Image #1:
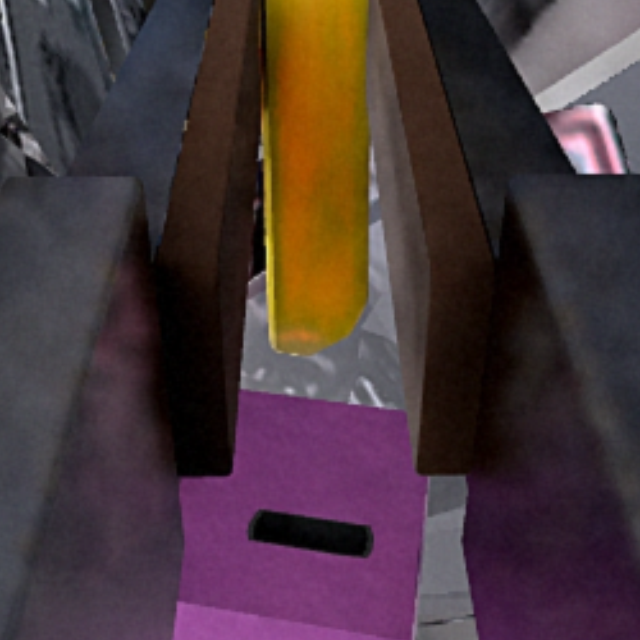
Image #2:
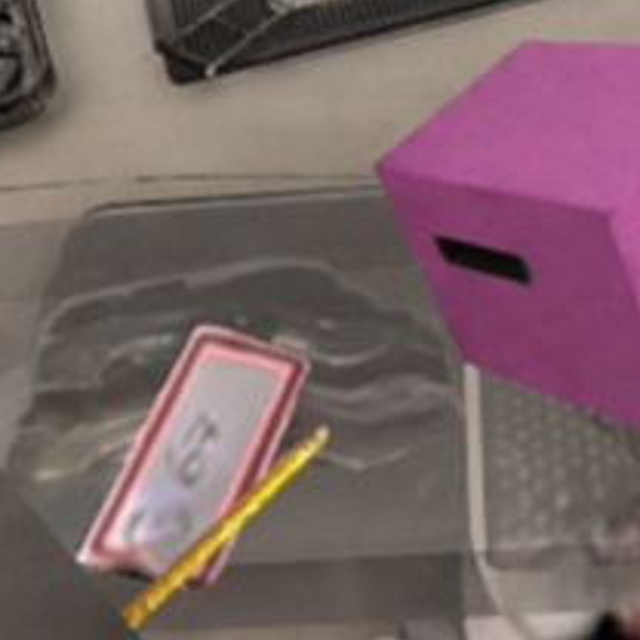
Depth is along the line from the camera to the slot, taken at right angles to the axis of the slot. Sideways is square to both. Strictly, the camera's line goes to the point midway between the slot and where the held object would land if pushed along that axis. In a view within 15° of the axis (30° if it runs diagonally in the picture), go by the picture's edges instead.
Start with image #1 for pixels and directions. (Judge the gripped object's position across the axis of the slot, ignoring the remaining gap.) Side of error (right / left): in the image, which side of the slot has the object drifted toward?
Right

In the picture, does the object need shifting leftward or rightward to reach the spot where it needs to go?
It needs shifting leftward.

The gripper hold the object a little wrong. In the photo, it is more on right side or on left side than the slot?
Right side

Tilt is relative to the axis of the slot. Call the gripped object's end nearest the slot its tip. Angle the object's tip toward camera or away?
away

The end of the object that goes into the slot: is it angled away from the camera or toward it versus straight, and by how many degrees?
Toward the camera, 2°

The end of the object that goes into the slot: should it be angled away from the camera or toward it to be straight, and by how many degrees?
Away from the camera, 2°

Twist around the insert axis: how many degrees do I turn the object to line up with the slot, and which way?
34°, clockwise

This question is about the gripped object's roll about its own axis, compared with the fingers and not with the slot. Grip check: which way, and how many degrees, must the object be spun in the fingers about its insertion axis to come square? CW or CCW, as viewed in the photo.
CW 23°

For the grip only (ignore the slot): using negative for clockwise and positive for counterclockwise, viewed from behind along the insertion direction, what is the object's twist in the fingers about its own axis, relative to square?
23°

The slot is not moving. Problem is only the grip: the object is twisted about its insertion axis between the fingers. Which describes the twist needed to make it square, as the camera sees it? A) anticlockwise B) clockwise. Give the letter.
B

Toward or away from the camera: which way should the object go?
Toward the camera

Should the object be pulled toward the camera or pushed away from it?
pulled

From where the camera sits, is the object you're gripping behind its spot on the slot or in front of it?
Behind
